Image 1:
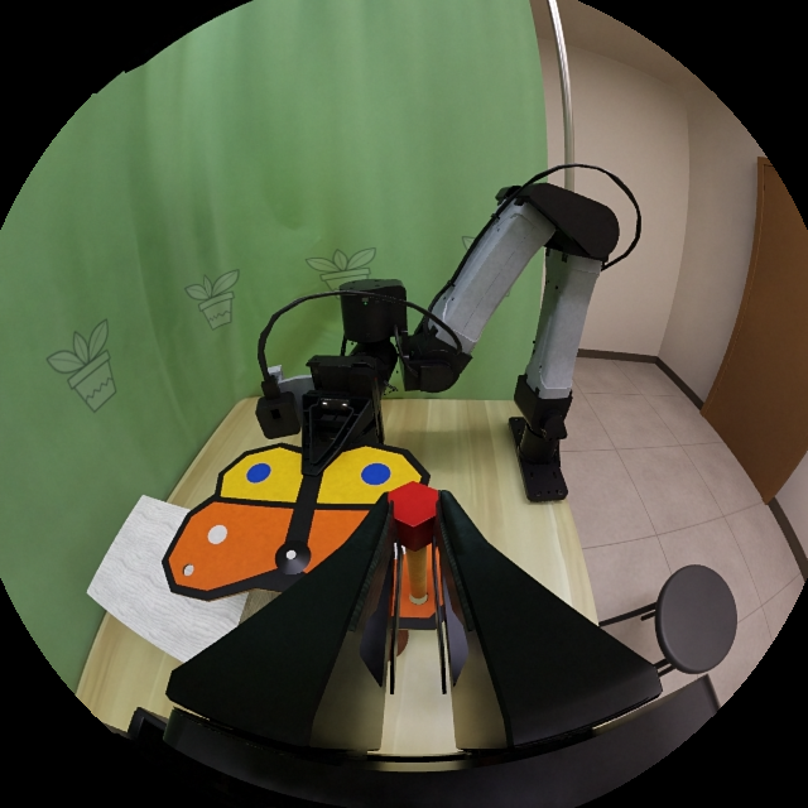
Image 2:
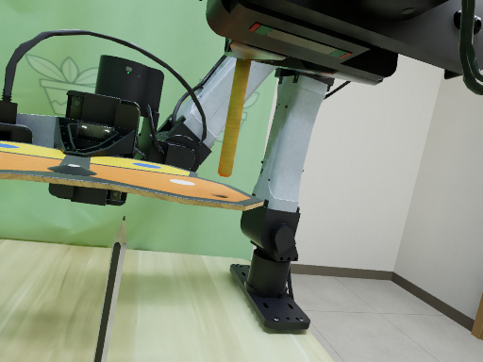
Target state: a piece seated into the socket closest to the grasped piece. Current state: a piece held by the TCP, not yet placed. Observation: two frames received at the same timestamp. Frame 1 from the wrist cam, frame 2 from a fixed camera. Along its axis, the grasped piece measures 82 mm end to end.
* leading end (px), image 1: (418, 592)
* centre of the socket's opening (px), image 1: (418, 596)
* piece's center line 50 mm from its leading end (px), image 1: (416, 550)
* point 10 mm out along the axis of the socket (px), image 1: (418, 590)
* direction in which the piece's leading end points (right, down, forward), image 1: [0.06, 0.81, 0.58]
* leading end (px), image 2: (224, 176)
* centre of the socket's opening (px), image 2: (219, 195)
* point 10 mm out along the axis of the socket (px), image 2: (222, 178)
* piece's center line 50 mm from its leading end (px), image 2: (239, 84)
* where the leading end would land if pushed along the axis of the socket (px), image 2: (220, 196)
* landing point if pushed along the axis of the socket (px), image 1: (418, 599)

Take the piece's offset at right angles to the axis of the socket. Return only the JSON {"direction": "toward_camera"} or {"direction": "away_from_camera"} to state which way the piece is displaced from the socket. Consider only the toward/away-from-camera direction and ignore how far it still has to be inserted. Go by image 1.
{"direction": "toward_camera"}

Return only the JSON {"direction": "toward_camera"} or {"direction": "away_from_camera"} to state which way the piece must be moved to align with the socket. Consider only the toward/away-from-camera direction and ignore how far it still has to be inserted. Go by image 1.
{"direction": "away_from_camera"}
